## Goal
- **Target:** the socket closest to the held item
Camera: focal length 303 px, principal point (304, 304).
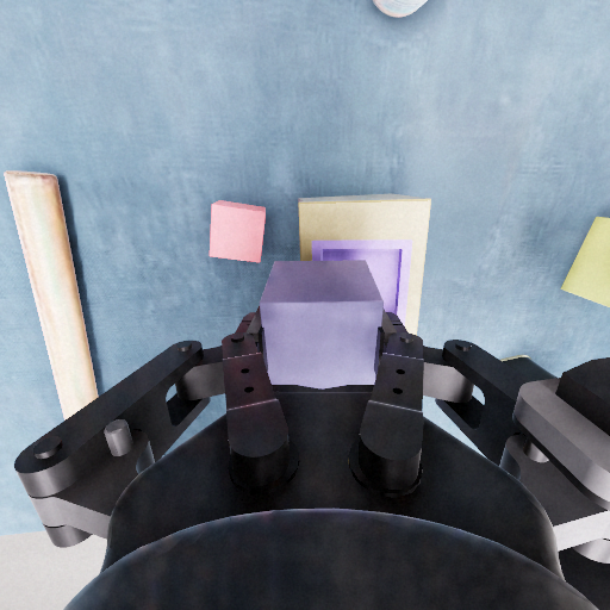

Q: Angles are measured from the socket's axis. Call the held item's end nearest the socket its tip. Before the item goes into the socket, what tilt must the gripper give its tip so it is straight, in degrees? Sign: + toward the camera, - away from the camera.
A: -6°
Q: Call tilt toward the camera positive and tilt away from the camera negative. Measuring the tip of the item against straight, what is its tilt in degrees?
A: +6°
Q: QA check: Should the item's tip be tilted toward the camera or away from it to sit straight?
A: The tip should be tilted 6° away from the camera.
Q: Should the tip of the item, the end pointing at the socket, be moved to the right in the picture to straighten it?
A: Yes
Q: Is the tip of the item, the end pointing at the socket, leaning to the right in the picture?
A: No
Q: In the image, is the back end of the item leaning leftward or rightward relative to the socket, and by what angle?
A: Rightward, 8°
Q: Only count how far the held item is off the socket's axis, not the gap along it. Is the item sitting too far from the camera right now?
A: Yes
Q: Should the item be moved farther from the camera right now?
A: No
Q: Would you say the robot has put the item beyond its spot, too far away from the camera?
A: Yes
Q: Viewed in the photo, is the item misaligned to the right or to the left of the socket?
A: Left
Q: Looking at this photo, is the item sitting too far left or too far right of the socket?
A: It's sitting too far left.
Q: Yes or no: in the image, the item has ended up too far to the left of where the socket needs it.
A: Yes
